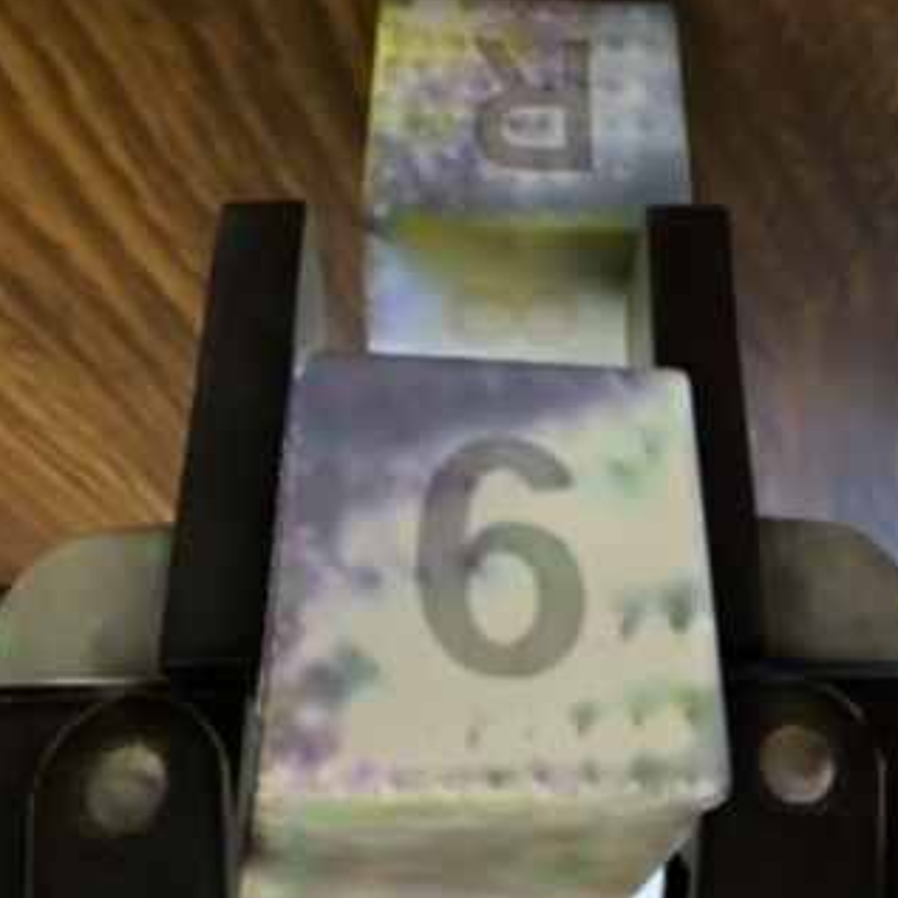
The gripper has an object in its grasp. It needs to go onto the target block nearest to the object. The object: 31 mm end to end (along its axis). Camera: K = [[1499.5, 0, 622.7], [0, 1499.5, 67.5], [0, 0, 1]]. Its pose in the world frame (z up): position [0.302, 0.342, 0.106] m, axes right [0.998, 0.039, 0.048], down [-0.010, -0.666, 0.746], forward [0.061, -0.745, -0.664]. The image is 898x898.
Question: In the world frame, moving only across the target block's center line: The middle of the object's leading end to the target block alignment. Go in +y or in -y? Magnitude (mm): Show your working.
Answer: Move right ≈ 4.6 mm, along [1.00, -0.03, 0.00]
Move away from the camera ≈ 10.5 mm, along [-0.03, -1.00, 0.00]
y: 4.6 × -0.03 + 10.5 × -1.0 = -10.6 mm
Final answer: 10.6 mm -y

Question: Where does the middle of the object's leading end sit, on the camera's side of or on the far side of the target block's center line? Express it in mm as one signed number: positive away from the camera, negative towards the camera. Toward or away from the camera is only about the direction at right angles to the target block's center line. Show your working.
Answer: Leading end at (468, 447), target block at (522, 318)
Gap along the axis ≈ 18.9 mm
Pushed straight on, it lands at (473, 254)
Its miss has a component of 63.6 px towards the camera
Scale that way ≈ 6.04 px/mm
Offset = 63.6 / 6.04 = 10.5 mm
Final answer: -10.5

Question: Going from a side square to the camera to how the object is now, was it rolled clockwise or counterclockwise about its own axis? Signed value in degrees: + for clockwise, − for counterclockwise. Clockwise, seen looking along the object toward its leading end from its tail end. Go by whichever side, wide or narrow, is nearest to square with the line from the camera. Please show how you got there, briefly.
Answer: Across its leading end, its midline runs from (283, 437) to (645, 456)
Square to the camera, that would run from (283, 450) to (649, 444)
So it's rolled about 9° clockwise
Final answer: 9

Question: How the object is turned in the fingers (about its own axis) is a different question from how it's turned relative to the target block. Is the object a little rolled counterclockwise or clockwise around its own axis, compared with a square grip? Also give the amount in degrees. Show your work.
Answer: Across its leading end, its midline runs from (283, 437) to (645, 456)
Square in the fingers, that would run from (283, 451) to (649, 443)
So it's rolled about 9° clockwise
Final answer: 9 degrees clockwise

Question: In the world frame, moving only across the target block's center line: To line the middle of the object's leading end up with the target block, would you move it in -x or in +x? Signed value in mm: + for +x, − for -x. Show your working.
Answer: Move right ≈ 4.6 mm, along [1.00, -0.03, 0.00]
Move away from the camera ≈ 10.5 mm, along [-0.03, -1.00, 0.00]
x: 4.6 × 1.0 + 10.5 × -0.03 = 4.3 mm
Final answer: 4.3

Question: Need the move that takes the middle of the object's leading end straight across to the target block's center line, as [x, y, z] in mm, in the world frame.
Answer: [4.3, -10.7, 0.0]

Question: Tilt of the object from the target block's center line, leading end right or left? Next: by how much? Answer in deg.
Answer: 1 degree left

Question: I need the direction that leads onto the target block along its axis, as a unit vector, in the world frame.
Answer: [0.00, 0.00, -1.00]

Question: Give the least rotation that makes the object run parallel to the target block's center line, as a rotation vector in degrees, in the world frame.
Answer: [0, -1, 0]

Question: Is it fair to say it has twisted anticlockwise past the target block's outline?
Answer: No
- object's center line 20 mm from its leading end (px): (467, 700)
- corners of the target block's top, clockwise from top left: (358, 224), (697, 229), (660, 396), (369, 395)
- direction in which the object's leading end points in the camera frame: [-0.06, -0.75, 0.66]
